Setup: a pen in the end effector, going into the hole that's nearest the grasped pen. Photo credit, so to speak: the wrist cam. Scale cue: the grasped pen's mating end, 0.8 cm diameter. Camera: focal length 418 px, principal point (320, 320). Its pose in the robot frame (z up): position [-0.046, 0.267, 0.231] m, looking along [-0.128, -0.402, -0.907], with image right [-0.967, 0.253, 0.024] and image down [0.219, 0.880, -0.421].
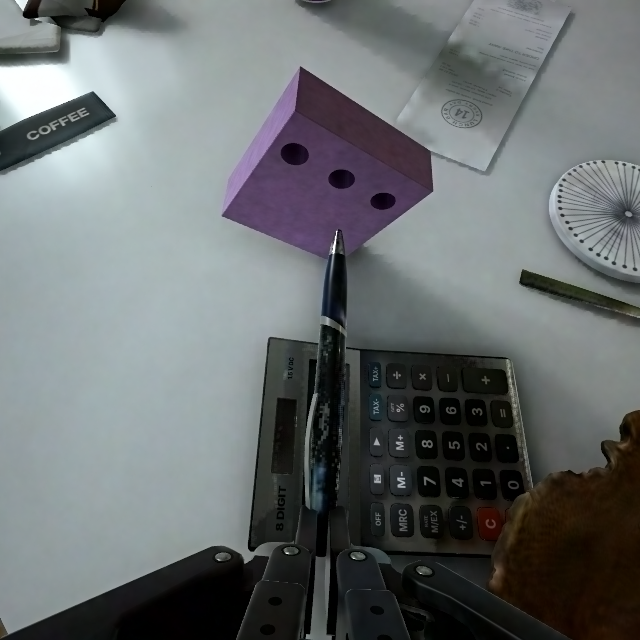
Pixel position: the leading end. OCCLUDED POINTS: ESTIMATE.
(338, 231)
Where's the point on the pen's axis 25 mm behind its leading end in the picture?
(335, 277)
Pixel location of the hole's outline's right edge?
(354, 179)
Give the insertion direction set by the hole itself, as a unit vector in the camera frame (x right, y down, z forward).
[0.06, -0.90, 0.42]
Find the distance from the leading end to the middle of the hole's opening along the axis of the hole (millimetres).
27.0
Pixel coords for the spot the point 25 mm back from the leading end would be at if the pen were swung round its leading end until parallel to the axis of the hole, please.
(336, 275)
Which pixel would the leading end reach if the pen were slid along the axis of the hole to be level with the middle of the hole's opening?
(340, 188)
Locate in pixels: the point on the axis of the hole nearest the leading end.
(339, 223)
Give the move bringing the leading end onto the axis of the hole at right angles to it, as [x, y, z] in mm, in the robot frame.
[0.0, 0.0, 6.2]
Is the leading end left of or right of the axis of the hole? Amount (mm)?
0.3 mm left
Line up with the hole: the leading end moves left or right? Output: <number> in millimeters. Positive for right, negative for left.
0.3
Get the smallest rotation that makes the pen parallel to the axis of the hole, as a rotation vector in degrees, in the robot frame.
[5, -2, 0]
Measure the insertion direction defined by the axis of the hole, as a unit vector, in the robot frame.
[-0.31, -0.95, 0.00]
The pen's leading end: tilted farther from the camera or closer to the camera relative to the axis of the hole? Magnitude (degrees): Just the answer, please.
5° closer
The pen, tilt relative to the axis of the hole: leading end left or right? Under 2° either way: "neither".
neither
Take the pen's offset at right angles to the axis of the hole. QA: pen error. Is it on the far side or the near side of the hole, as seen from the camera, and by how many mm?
Far side, 6.2 mm
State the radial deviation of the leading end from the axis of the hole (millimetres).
6.2
